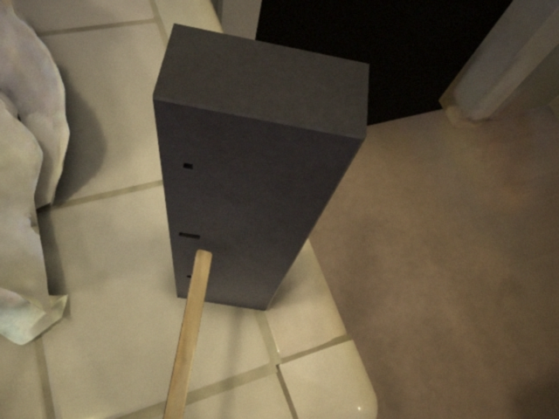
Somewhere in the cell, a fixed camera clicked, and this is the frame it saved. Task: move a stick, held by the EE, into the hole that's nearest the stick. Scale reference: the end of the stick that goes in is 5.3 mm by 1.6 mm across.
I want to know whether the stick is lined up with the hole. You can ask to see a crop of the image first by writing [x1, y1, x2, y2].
[140, 200, 280, 340]
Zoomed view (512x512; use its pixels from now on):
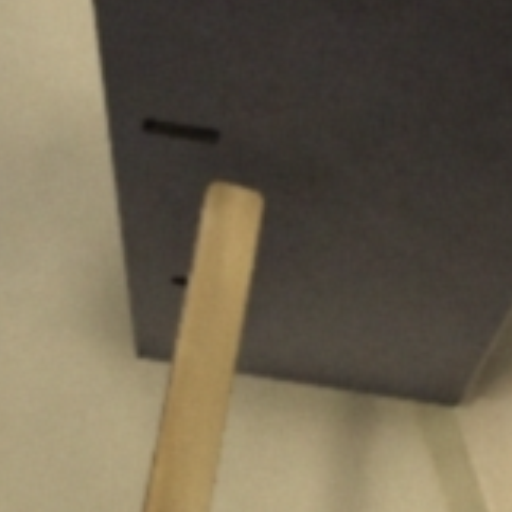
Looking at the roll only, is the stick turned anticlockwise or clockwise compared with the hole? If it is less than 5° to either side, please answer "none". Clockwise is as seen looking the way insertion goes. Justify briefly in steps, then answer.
Across its leading end, its midline runs from (208, 181) to (264, 196)
Matched to the hole, that would run from (207, 184) to (265, 193)
So it's rolled about 14° clockwise
Final answer: Clockwise
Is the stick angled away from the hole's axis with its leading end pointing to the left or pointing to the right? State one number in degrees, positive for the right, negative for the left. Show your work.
Leading end at (236, 189)
20 mm back along its center line: (192, 410)
If it were straight, that would be at (192, 414)
The difference has a component of 1.7 px to the left
At about 12.26 px/mm, that's 1.7 / 12.26 = 0.1 mm
Its back end leans asin(0.1 / 20) = 0° that way
Final answer: 0
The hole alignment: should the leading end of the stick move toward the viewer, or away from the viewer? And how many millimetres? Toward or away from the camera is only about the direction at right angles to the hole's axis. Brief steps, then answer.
Leading end at (236, 189), hole at (180, 131)
Gap along the axis ≈ 3.8 mm
Pushed straight in, it lands at (244, 148)
Its miss has a component of 5.2 px away from the viewer
Scale that way ≈ 4.18 px/mm
Offset = 5.2 / 4.18 = 1.2 mm
Final answer: Toward, 1.2 mm
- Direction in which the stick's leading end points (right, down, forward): [0.10, -0.86, 0.51]
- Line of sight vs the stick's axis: 66°
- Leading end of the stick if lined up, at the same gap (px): (172, 171)
